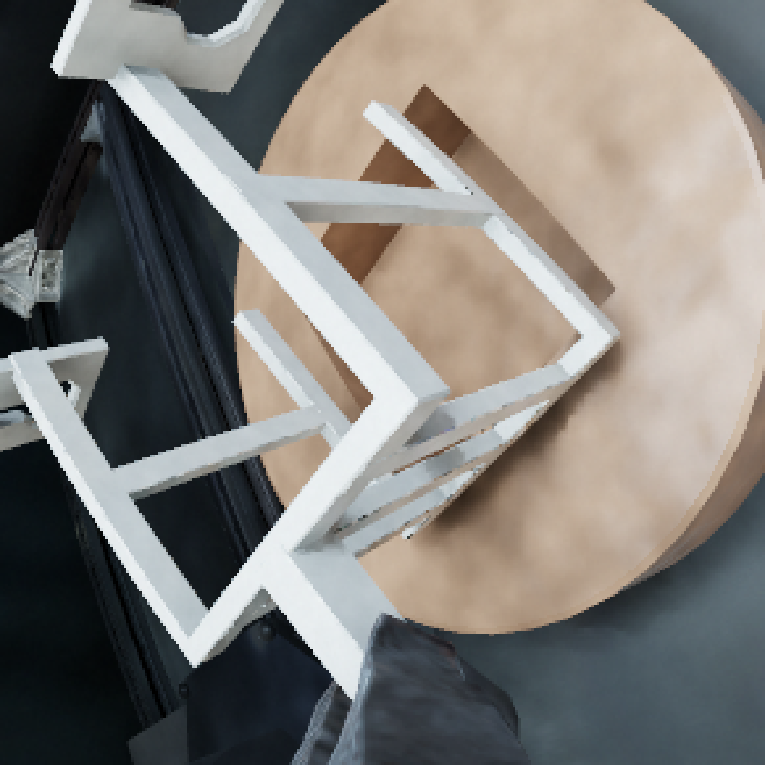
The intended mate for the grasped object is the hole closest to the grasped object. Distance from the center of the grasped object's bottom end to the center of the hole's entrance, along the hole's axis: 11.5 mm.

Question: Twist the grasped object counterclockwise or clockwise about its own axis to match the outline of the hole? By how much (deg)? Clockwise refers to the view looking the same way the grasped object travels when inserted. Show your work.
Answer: Across its leading end, its midline runs from (313, 219) to (512, 443)
Matched to the hole, that would run from (313, 220) to (513, 442)
So it's rolled about 1° clockwise
=> Counterclockwise, 1°
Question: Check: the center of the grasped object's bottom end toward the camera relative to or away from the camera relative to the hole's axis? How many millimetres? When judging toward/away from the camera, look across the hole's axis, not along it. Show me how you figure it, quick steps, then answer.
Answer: Leading end at (406, 322), hole at (419, 286)
Gap along the axis ≈ 11.5 mm
Pushed straight in, it lands at (441, 324)
Its miss has a component of 25.4 px toward the camera
Scale that way ≈ 3.1 px/mm
Offset = 25.4 / 3.1 = 8.2 mm
=> Toward, 8.2 mm
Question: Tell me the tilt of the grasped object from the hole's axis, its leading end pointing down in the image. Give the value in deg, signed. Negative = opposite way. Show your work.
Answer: Leading end at (406, 322)
50 mm back along its center line: (240, 353)
If it were straight, that would be at (208, 312)
The difference has a component of 37.4 px down in the image
At about 5.77 px/mm, that's 37.4 / 5.77 = 6.5 mm
Its rear end leans asin(6.5 / 50) = 7° that way, so its leading end points up in the image
=> -7
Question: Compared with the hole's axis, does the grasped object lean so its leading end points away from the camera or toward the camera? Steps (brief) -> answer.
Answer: Leading end at (406, 322)
50 mm back along its center line: (240, 353)
If it were straight, that would be at (208, 312)
The difference has a component of 28.2 px toward the camera
At about 2.96 px/mm, that's 28.2 / 2.96 = 9.5 mm
Its rear end leans asin(9.5 / 50) = 11° that way, so its leading end points away from the camera
=> Away
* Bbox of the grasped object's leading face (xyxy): [251, 104, 624, 531]
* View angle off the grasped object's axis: 35°
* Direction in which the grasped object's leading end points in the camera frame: [0.54, -0.30, 0.79]
